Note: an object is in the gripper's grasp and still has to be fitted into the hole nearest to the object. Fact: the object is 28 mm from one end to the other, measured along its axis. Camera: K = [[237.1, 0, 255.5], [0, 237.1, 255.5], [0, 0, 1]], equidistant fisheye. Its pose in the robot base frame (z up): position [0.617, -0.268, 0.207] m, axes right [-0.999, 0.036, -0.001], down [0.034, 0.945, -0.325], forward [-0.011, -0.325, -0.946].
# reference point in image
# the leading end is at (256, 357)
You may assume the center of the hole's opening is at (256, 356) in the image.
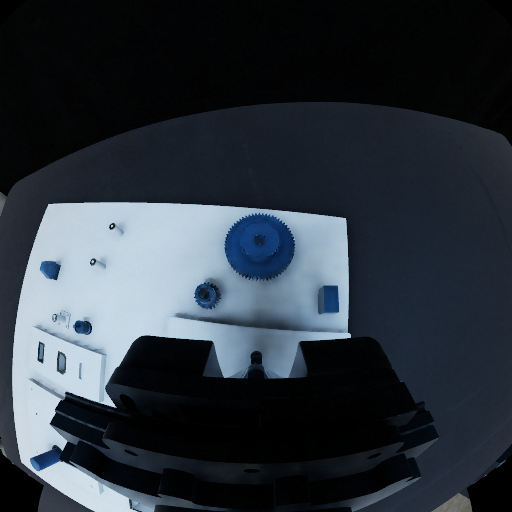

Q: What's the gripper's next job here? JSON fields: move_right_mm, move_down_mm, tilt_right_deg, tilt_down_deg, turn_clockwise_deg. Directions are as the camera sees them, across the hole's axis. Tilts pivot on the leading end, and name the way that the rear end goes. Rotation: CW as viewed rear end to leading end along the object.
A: {"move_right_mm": -0.2, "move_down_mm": -0.2, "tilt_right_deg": 1, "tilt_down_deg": -23, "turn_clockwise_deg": 0}
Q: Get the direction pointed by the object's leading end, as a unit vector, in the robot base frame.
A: [-0.04, -0.39, -0.92]
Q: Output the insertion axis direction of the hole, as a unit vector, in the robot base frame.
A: [0.00, 0.00, -1.00]
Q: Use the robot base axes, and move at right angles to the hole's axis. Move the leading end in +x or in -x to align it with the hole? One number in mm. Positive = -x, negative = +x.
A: -0.2
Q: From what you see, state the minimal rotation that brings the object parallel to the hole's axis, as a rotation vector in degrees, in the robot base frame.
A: [23, -2, 0]
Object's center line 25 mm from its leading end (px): (256, 374)
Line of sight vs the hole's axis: 5 degrees
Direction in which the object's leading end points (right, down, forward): [0.02, -0.08, 1.00]
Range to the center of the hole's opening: 18.8 cm
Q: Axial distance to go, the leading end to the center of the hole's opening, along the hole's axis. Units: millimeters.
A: Unclear from nearly end-on: probably 0 to 18 mm. A side view would settle it.
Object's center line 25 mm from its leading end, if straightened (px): (256, 360)
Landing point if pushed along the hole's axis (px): (256, 356)
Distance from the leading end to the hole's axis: 0.3 mm
